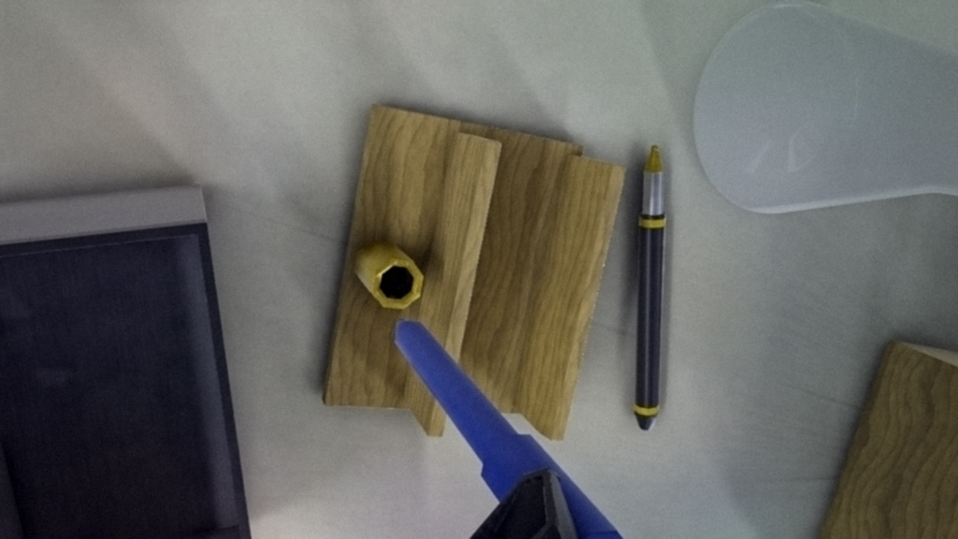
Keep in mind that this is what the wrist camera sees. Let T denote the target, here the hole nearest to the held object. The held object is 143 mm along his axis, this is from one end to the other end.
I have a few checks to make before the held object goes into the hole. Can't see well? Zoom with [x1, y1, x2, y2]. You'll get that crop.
[330, 240, 480, 390]
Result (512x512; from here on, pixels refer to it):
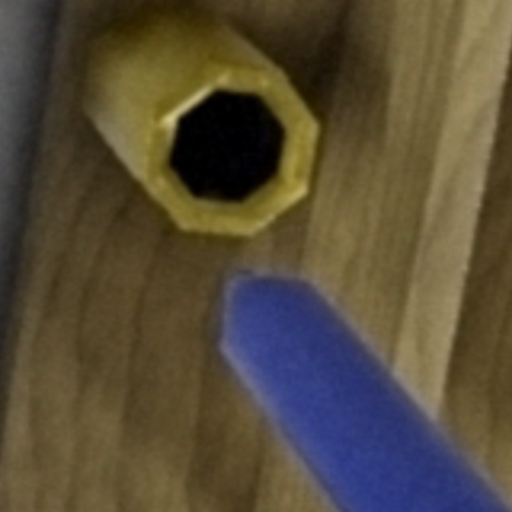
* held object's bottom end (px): (238, 281)
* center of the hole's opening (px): (231, 150)
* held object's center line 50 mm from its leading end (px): (393, 474)
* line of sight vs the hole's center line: 22 deg
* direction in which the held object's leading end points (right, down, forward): [-0.33, -0.24, 0.91]
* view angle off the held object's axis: 23 deg
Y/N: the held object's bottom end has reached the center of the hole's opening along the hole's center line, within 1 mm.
no
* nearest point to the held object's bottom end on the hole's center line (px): (256, 175)
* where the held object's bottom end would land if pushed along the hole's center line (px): (214, 252)
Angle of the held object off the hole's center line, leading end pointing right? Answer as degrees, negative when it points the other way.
1
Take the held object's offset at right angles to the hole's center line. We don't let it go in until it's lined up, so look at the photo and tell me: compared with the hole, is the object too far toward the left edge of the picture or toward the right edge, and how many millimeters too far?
Toward the left edge, 2 mm
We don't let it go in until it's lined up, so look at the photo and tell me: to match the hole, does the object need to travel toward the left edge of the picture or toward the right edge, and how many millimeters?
Toward the right edge, 2 mm
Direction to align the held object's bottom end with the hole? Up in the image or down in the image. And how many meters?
up, 0.010 m
